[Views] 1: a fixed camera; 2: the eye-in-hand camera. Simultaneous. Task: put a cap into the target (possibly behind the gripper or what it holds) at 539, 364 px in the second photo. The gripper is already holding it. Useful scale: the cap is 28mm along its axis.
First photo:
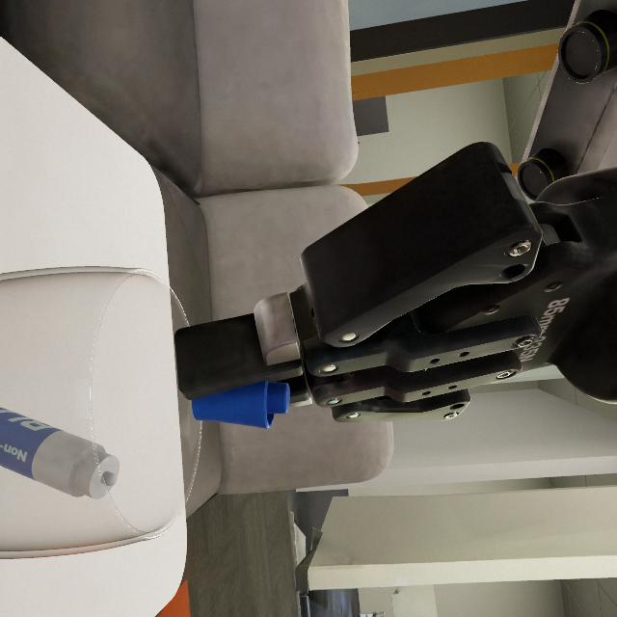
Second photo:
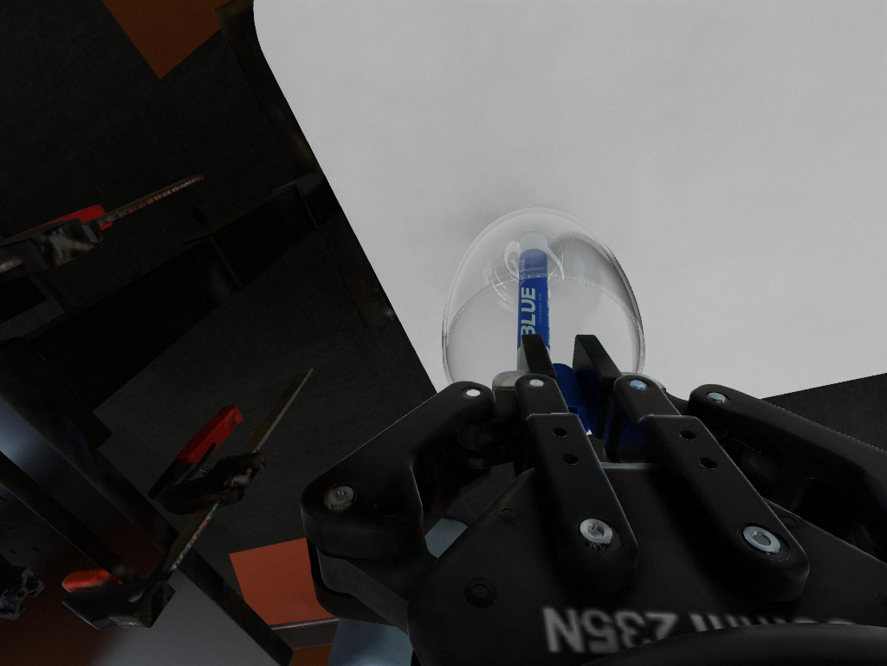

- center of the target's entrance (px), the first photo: [158, 398]
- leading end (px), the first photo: [199, 395]
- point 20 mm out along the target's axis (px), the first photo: [220, 392]
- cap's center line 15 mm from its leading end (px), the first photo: [245, 396]
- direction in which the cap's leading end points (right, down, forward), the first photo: [-0.99, -0.02, 0.10]
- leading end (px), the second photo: [554, 378]
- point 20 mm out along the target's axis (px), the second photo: [542, 395]
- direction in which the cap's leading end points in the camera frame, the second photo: [0.05, -0.60, 0.80]
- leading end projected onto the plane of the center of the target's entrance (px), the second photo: [552, 361]
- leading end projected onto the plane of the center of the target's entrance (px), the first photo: [165, 398]

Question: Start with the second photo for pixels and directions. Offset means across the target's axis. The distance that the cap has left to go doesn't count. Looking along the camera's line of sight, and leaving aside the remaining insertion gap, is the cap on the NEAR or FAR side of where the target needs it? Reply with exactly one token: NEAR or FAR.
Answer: NEAR

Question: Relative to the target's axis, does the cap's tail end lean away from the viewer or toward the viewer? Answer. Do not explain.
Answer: away

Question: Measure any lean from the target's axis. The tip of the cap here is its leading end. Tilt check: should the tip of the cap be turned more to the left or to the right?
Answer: right

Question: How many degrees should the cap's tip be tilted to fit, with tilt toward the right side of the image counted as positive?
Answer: 4°

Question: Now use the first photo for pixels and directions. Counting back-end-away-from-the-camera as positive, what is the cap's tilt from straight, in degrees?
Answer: 3 degrees

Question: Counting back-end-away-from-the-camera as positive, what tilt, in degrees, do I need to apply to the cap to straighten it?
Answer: -3 degrees

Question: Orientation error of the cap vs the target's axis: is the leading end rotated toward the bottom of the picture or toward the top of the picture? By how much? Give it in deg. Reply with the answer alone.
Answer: 6° up
